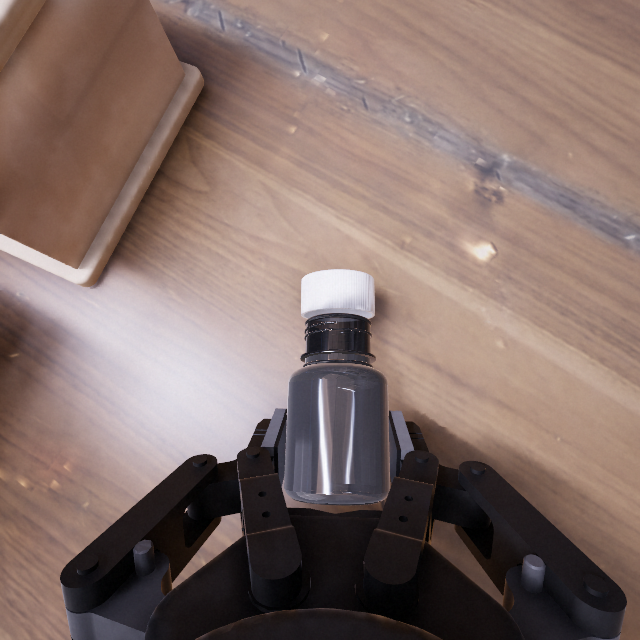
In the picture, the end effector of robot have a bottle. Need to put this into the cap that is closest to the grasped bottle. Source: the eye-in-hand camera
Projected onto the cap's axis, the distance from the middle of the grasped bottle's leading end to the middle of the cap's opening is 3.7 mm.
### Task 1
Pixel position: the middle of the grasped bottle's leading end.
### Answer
[338, 322]
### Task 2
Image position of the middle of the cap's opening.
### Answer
[337, 315]
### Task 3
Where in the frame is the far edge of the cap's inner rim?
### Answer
[337, 321]
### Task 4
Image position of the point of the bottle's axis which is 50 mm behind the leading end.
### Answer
[337, 427]
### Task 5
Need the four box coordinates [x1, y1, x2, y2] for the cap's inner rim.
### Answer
[304, 308, 372, 321]
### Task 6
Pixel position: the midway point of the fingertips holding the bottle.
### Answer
[337, 432]
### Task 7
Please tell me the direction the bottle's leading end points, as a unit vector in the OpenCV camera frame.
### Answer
[0.02, -0.96, 0.29]
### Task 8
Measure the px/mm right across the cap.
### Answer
2.0
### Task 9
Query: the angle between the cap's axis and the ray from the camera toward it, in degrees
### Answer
79°
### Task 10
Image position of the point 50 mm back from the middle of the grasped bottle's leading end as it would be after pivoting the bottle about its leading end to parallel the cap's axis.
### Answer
[338, 427]
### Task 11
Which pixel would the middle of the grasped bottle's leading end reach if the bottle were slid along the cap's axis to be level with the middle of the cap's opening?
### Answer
[338, 315]
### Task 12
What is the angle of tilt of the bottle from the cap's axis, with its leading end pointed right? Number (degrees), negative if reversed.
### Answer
1
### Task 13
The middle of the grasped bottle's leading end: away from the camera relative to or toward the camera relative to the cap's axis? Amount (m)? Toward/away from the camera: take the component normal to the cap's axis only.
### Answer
Hard to tell from this view: probably between 0.0030 m toward and 0.0080 m away. A closer look or another angle would help.
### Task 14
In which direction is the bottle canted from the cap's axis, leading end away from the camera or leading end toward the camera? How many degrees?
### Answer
away, 6°
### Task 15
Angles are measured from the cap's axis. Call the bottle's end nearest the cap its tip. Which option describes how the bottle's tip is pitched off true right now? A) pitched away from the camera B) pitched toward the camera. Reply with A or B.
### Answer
A
